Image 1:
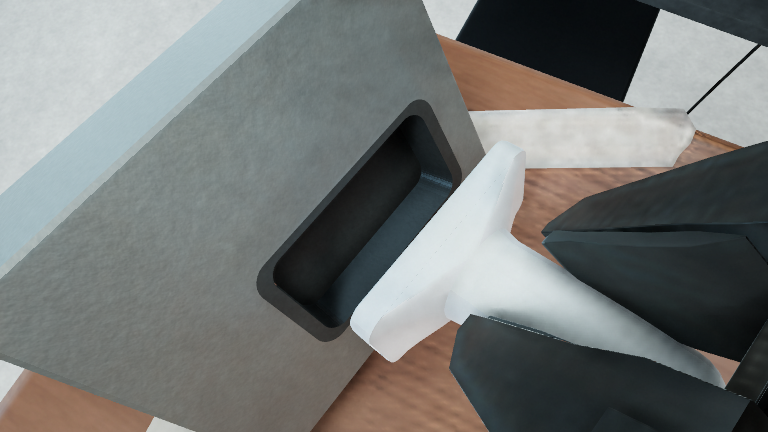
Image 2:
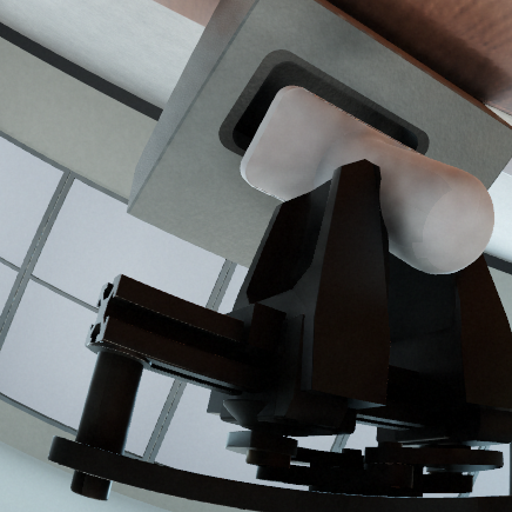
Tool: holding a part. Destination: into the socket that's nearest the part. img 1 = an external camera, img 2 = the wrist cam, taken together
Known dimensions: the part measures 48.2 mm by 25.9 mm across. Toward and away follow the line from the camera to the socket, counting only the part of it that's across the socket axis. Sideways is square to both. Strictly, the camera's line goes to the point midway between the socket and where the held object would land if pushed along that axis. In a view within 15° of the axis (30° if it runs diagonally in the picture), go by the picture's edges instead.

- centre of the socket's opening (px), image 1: (374, 223)
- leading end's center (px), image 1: (437, 247)
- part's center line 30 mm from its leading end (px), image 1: (568, 337)
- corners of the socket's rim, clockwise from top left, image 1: (416, 106), (457, 185), (335, 334), (263, 276)
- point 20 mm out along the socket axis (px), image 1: (435, 256)
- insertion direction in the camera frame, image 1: [-0.64, -0.32, 0.69]
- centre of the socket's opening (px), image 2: (329, 140)
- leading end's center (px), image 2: (338, 168)
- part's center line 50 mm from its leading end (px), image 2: (454, 226)
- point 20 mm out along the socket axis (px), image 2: (346, 173)
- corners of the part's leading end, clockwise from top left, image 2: (283, 78), (430, 160), (387, 245), (232, 175)
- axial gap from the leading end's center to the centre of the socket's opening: 19.1 mm
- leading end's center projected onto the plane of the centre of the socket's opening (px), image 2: (323, 137)
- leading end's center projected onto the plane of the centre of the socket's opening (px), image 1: (379, 217)
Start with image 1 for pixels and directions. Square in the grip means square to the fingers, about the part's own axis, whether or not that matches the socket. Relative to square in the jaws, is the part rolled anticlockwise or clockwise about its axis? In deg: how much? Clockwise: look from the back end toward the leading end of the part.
0 degrees
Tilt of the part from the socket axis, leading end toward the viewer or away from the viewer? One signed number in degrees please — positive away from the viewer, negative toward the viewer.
-16
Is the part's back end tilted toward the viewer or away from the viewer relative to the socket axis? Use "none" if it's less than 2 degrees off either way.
away
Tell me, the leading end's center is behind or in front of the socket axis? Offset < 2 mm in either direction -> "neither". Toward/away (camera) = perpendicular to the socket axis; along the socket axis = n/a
neither
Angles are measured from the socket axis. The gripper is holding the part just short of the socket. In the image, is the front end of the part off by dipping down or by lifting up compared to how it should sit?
up
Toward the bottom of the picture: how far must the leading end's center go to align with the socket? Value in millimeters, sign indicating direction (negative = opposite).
+1.9
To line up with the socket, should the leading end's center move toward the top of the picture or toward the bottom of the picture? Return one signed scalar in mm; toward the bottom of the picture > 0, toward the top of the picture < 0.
+1.9
